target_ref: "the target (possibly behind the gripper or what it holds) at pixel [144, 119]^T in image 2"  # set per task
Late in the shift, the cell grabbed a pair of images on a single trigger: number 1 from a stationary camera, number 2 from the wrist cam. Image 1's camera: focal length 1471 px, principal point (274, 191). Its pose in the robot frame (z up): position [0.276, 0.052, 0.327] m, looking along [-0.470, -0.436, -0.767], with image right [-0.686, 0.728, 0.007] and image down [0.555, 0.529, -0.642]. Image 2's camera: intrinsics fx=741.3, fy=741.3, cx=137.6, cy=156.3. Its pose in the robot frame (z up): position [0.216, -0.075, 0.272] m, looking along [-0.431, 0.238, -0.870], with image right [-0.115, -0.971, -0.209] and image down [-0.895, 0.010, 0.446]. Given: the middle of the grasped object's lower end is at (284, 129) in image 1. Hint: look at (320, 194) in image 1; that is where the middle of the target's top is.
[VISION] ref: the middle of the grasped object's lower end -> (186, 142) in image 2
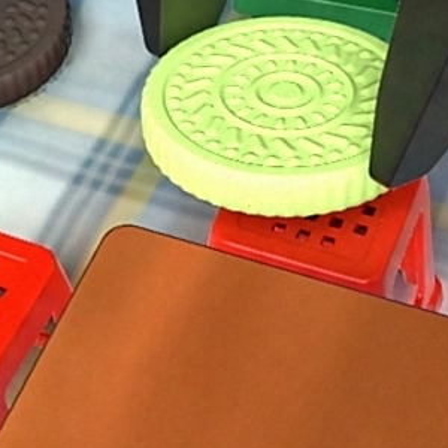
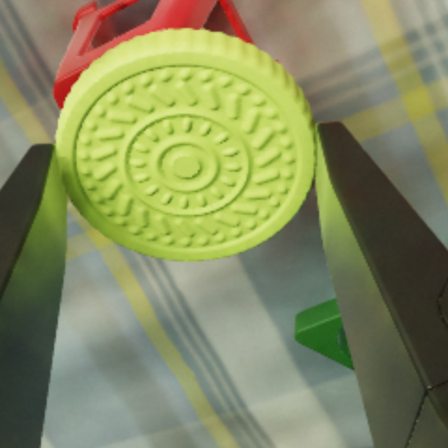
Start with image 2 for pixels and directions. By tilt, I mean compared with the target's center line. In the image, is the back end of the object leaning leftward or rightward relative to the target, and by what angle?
Rightward, 11°
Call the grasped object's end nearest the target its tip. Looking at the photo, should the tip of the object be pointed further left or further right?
It should be pointed further right.
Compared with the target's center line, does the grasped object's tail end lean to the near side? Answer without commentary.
no
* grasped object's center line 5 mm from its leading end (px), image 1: (285, 103)
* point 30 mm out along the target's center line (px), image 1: (326, 59)
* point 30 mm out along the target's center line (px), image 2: (104, 199)
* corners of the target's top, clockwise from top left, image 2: (42, 85), (173, 18), (248, 154), (119, 207)
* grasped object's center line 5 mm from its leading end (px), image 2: (185, 158)
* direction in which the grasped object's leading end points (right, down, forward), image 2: [0.06, -0.58, 0.82]
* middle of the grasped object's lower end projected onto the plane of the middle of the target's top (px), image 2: (192, 124)
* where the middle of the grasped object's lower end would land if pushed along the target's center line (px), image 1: (284, 161)
